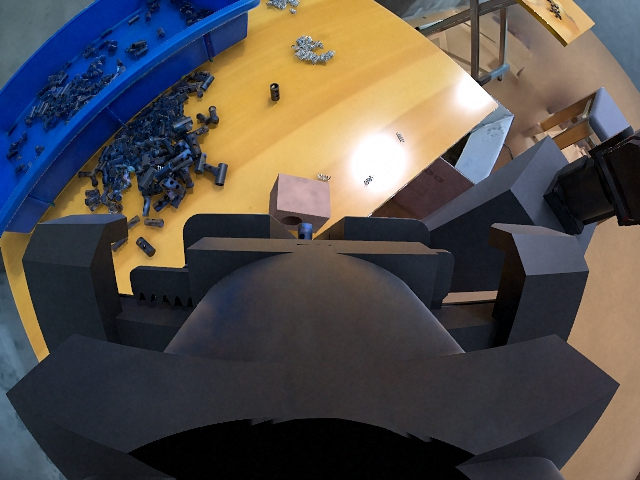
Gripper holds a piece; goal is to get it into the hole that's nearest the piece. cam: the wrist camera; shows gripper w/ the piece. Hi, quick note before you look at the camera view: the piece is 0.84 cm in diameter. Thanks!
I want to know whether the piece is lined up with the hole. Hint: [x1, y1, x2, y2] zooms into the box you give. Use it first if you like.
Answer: [250, 190, 350, 290]
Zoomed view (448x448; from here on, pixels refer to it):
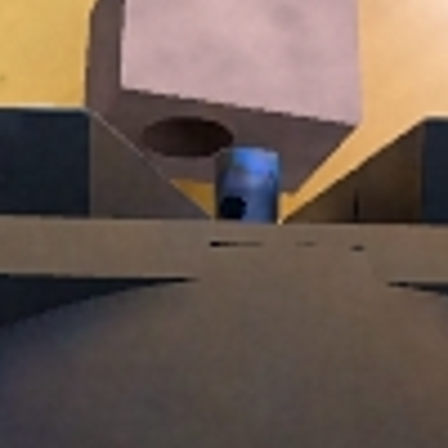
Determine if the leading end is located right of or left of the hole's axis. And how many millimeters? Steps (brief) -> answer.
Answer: Leading end at [247, 153], hole at [186, 138]
Gap along the axis ≈ 2.3 mm
Pushed straight in, it lands at [247, 137]
Its miss has a component of 60.4 px right
Scale that way ≈ 7.9 px/mm
Offset = 60.4 / 7.9 = 7.6 mm
Answer: 7.6 mm right
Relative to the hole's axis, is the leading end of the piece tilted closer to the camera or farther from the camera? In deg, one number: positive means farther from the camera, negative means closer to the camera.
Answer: -17
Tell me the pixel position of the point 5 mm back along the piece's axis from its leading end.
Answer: [246, 193]
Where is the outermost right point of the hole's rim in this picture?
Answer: [233, 139]
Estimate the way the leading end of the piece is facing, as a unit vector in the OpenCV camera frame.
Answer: [0.01, -0.99, 0.10]
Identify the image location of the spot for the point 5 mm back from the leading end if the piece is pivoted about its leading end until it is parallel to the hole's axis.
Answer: [247, 190]
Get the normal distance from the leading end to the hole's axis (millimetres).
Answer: 7.7
